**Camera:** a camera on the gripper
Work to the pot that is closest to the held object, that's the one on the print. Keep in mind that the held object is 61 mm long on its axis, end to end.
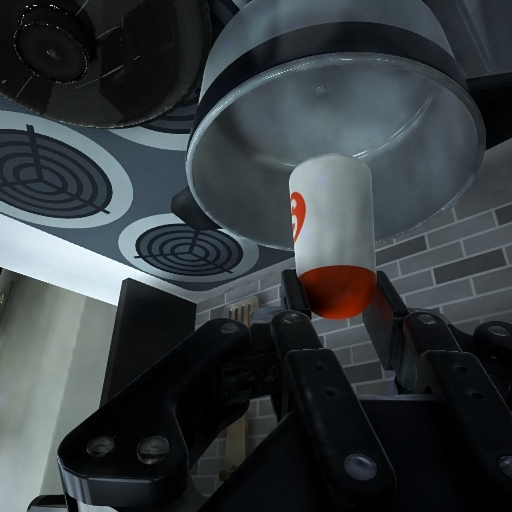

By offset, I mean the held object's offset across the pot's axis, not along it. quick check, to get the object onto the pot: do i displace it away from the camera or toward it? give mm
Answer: away from the camera, 8.8 mm

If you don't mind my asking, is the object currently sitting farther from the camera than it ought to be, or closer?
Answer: closer

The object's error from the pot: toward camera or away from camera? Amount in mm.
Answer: Toward camera, 8.8 mm.

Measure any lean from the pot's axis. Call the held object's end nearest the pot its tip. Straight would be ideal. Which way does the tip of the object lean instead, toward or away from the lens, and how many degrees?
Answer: Toward the lens, 5°

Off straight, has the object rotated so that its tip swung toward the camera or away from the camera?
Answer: Toward the camera

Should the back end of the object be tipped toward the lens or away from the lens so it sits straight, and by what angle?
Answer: Toward the lens, 5°
